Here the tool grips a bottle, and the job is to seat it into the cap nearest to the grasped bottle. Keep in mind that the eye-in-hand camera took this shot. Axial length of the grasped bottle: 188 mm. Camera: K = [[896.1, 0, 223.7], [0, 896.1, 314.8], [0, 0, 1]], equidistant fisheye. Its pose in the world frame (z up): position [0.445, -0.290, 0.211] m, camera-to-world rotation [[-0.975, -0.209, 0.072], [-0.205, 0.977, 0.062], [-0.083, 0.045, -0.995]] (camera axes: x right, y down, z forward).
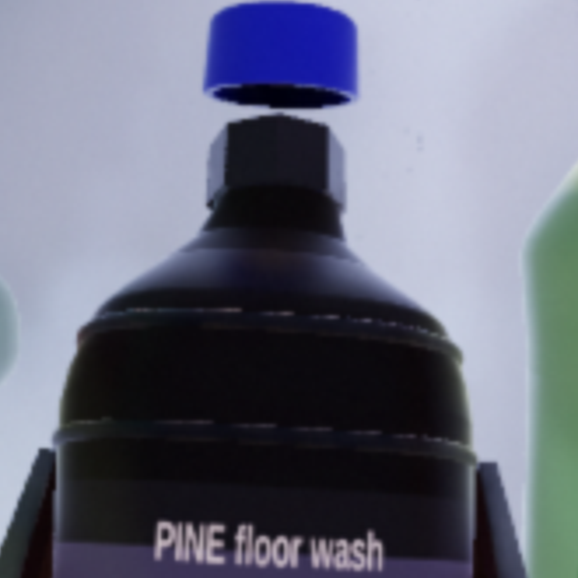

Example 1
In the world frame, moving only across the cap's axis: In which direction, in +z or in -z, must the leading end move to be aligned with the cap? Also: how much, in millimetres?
Hard to tell from this view: probably between 10.0 mm -z and 8.0 mm +z. A closer look or another angle would help.

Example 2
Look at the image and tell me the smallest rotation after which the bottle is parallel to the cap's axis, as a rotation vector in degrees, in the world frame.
[-23, -4, -1]

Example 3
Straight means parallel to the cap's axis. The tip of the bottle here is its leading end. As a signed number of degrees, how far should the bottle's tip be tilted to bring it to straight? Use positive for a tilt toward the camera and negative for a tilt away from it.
+23°

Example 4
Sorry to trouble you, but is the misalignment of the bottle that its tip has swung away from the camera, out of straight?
Yes

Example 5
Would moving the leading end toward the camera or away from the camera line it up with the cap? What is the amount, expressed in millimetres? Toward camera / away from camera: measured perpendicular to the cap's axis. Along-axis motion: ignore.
Can't tell exactly from this view: probably between 1.0 mm toward and 17.0 mm away. I'd look again from closer, or from another side.

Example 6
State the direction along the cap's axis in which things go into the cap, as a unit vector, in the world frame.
[0.16, -0.99, 0.03]

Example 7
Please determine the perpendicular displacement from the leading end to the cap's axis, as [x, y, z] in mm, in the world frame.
[-0.2, -0.2, -5.2]

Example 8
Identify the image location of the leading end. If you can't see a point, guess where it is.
(277, 147)

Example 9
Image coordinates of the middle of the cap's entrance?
(280, 97)

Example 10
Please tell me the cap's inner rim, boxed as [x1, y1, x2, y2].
[212, 84, 349, 108]

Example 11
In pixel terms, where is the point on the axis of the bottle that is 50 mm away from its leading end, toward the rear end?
(267, 391)

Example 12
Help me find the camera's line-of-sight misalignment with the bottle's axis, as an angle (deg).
61 degrees

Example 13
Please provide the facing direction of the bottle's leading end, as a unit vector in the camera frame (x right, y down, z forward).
[0.06, -0.95, 0.32]

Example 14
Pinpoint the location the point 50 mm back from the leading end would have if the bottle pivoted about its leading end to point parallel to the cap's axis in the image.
(266, 394)

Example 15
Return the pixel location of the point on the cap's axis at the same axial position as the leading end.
(278, 150)
